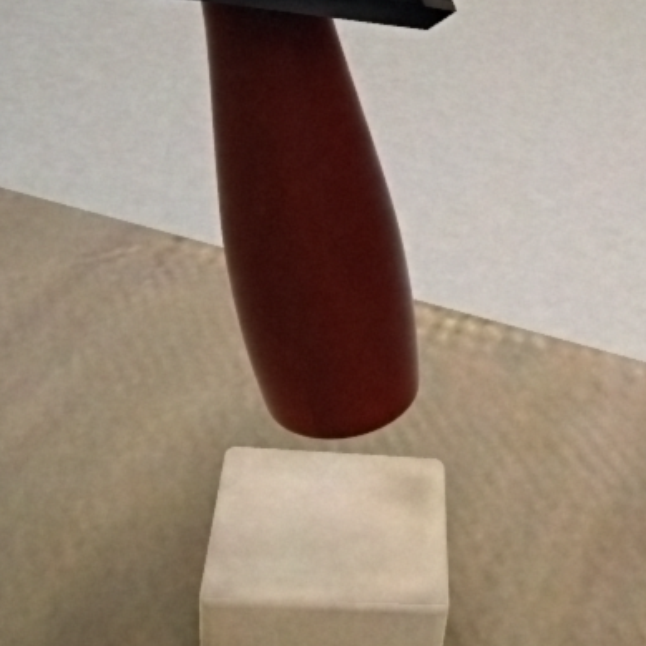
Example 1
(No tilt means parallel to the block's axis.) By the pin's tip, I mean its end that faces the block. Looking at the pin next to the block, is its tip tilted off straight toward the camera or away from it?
Its tip is tilted off away from the camera.

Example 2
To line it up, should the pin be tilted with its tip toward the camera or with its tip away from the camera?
Tilt it 2° with its tip toward the camera.

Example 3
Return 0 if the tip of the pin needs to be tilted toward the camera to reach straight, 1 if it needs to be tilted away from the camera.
0

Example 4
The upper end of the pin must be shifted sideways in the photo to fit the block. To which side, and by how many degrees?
Right, 12°

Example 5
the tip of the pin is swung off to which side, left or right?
right
